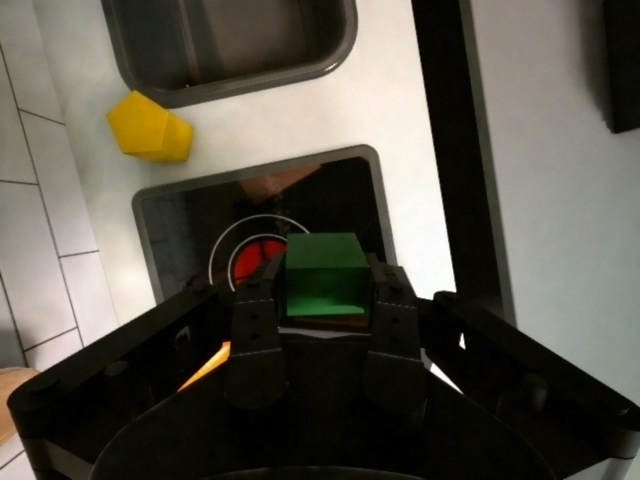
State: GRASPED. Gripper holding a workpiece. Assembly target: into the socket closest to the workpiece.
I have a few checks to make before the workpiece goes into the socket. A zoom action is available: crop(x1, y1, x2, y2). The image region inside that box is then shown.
crop(250, 190, 450, 390)
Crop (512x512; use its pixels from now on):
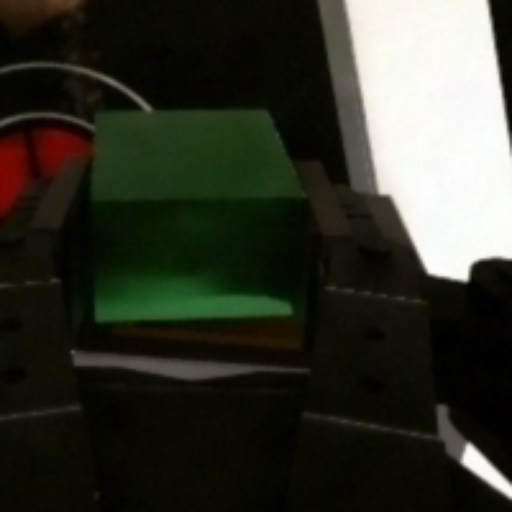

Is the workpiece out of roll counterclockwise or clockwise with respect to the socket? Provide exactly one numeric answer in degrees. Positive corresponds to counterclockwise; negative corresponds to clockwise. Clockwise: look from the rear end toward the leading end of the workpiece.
6

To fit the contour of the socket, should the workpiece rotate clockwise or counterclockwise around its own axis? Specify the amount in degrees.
Clockwise, 6°

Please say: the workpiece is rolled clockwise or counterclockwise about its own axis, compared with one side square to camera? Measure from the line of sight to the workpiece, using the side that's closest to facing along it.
Counterclockwise

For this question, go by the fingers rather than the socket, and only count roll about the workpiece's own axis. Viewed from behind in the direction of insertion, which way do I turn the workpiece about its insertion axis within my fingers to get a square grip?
Clockwise

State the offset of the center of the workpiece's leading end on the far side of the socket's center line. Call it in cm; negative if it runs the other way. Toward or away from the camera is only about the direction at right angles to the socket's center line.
-0.4

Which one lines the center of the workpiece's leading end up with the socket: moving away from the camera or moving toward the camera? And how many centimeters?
Away, 0.4 cm

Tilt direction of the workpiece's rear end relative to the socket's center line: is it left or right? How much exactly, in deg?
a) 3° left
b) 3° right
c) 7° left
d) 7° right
a
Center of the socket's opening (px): (228, 273)
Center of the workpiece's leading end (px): (186, 260)
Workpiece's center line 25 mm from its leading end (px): (189, 153)
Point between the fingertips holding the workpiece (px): (191, 212)
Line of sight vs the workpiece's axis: 55°
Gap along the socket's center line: 0.5 cm
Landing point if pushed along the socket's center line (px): (184, 279)
